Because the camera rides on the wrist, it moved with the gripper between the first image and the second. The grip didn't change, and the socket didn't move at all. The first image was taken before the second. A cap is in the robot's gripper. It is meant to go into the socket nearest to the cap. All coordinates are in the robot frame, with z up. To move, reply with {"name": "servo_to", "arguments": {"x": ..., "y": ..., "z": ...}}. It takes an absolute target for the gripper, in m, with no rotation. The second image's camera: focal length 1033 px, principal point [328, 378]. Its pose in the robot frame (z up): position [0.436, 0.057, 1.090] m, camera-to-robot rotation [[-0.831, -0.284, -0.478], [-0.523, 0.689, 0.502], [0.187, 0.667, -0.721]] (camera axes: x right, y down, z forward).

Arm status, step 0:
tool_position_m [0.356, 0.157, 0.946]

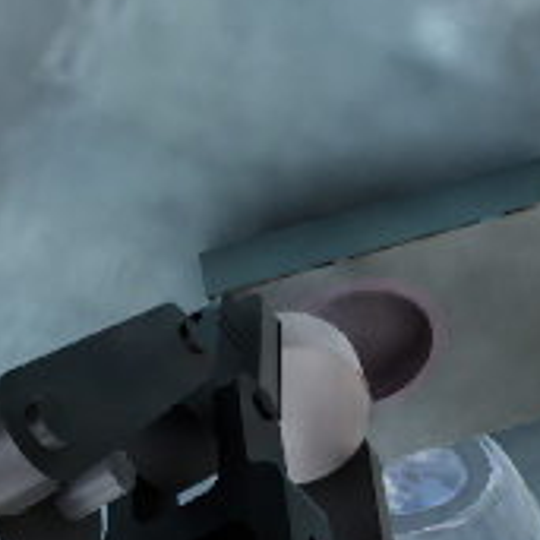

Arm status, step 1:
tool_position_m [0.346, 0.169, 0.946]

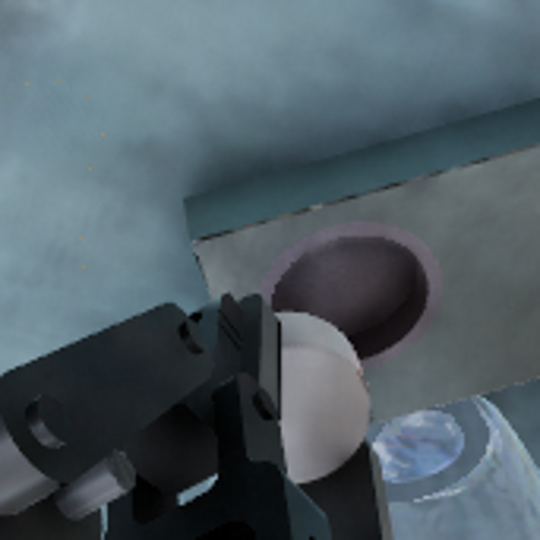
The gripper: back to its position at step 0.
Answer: {"name": "servo_to", "arguments": {"x": 0.356, "y": 0.157, "z": 0.946}}
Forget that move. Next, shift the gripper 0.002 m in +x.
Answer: {"name": "servo_to", "arguments": {"x": 0.348, "y": 0.169, "z": 0.946}}
